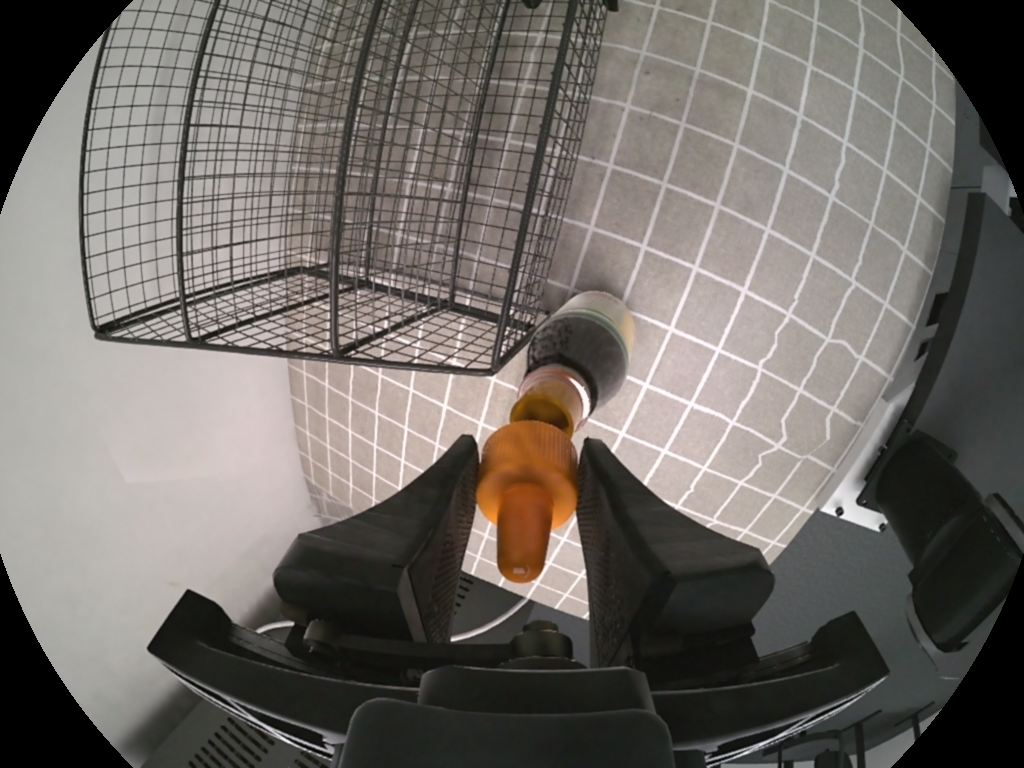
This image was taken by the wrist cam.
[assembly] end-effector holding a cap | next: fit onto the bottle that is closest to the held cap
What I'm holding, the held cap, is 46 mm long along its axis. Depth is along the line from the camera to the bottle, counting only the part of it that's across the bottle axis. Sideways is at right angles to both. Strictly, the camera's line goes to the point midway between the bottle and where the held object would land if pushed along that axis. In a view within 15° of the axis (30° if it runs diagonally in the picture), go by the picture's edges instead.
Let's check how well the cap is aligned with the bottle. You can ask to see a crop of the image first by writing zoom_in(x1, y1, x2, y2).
zoom_in(400, 340, 690, 630)
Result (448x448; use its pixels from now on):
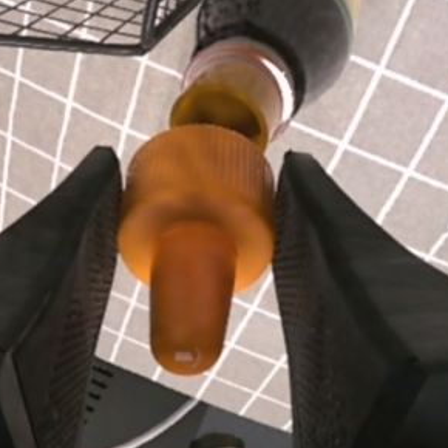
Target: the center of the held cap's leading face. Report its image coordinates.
(199, 186)
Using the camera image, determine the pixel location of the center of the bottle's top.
(217, 131)
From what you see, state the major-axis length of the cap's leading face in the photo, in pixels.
149 px
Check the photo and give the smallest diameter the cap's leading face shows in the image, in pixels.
118 px
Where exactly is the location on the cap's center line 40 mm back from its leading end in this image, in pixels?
(185, 337)
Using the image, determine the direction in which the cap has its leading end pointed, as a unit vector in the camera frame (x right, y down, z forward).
[0.09, -0.44, 0.90]
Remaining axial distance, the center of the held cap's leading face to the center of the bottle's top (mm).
21 mm
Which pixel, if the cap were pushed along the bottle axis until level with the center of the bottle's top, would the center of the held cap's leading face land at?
(226, 139)
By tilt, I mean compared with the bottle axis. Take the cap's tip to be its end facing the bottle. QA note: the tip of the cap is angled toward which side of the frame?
Left
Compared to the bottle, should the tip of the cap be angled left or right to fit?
Right.
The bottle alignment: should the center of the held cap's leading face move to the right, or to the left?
Left
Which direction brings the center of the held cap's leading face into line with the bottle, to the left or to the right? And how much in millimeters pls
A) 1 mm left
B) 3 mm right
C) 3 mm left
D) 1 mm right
C
